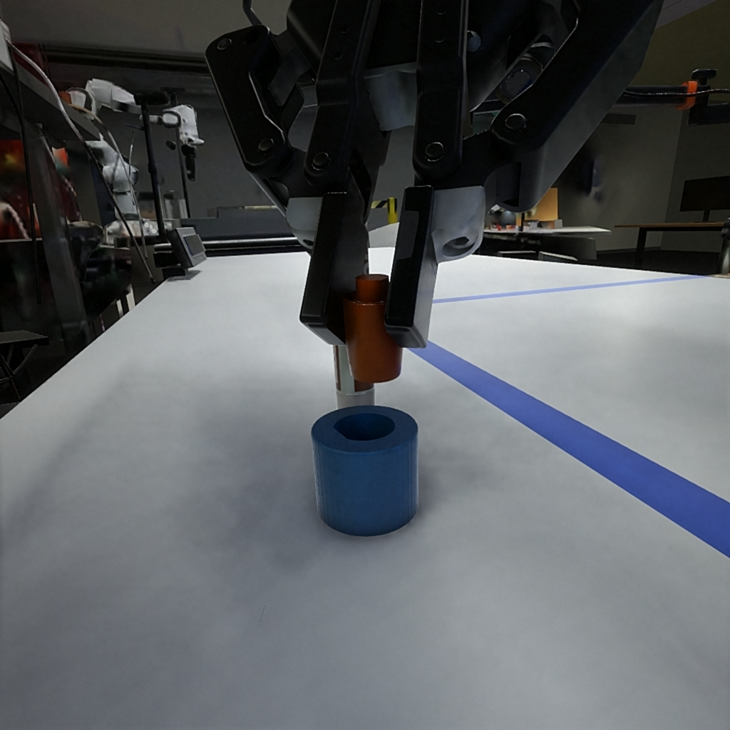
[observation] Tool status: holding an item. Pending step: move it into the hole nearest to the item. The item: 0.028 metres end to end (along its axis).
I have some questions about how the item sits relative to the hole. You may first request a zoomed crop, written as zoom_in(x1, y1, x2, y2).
zoom_in(290, 200, 560, 470)
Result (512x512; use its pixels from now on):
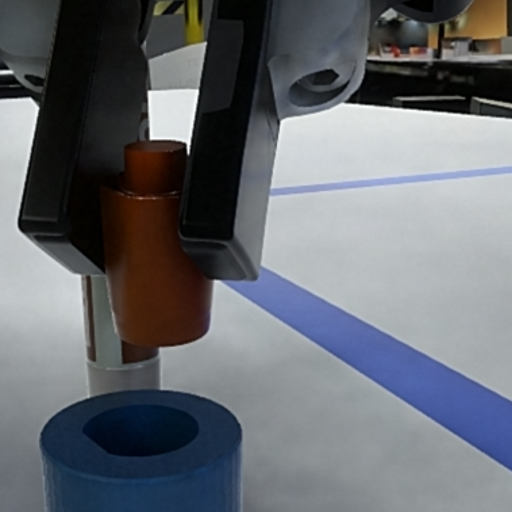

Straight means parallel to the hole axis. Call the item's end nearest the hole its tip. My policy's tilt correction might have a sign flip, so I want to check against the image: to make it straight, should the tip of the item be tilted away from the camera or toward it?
The tip should be tilted toward the camera.

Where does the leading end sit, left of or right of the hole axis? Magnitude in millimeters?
4.1 mm right

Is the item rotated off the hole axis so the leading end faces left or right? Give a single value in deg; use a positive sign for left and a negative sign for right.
0

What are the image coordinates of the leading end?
(162, 327)

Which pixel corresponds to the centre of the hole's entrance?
(140, 428)

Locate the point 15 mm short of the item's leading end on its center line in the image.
(158, 235)

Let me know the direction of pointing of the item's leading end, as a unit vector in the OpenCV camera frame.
[0.04, 0.92, 0.39]

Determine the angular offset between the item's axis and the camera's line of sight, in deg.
66

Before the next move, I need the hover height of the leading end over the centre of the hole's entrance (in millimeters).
17.2

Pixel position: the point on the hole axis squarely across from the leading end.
(136, 328)

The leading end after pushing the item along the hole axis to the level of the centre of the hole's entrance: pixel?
(165, 428)
